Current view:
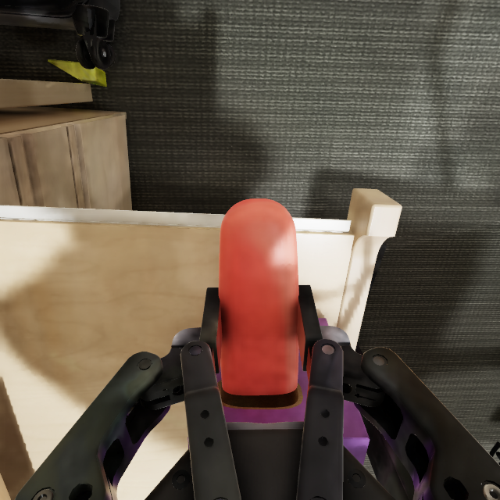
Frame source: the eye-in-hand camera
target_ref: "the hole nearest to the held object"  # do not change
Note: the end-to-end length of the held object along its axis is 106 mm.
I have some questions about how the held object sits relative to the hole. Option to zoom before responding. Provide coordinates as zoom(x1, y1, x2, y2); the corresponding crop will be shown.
zoom(40, 110, 350, 420)
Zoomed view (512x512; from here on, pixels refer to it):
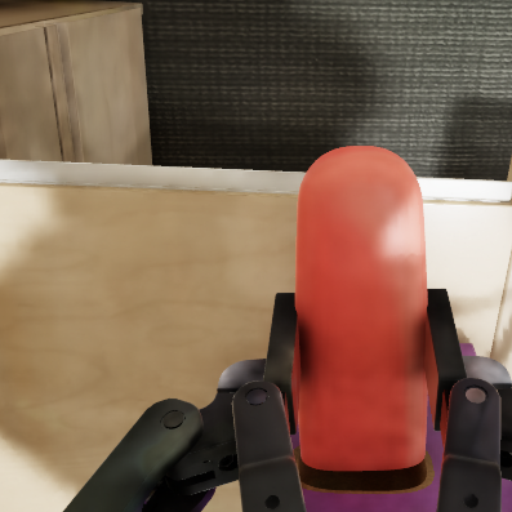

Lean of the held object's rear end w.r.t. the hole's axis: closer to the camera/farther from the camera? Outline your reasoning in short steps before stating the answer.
If it were straight, the held object would be seen about 45° from end-on
It's seen about 43° from end-on
Its rear end leans 45 - 43 = 2° closer to the camera, so its leading end points farther from the camera
Answer: Closer

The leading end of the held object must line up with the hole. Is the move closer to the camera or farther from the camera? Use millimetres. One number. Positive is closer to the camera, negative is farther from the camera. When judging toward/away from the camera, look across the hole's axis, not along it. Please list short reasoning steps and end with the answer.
Leading end at [362, 448], hole at [361, 464]
Gap along the axis ≈ 3.0 mm
Pushed straight in, it lands at [362, 455]
Its miss has a component of 9.7 px farther from the camera
Scale that way ≈ 2.27 px/mm
Offset = 9.7 / 2.27 = 4.3 mm
Answer: 4.3

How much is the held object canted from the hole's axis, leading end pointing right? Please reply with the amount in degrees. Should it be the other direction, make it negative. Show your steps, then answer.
Leading end at [362, 448]
50 mm back along its center line: [361, 327]
If it were straight, that would be at [370, 324]
The difference has a component of 8.9 px left
At about 3.29 px/mm, that's 8.9 / 3.29 = 2.7 mm
Its rear end leans asin(2.7 / 50) = 3° that way, so its leading end points right
Answer: 3
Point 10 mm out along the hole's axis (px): [362, 442]
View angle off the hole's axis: 44°
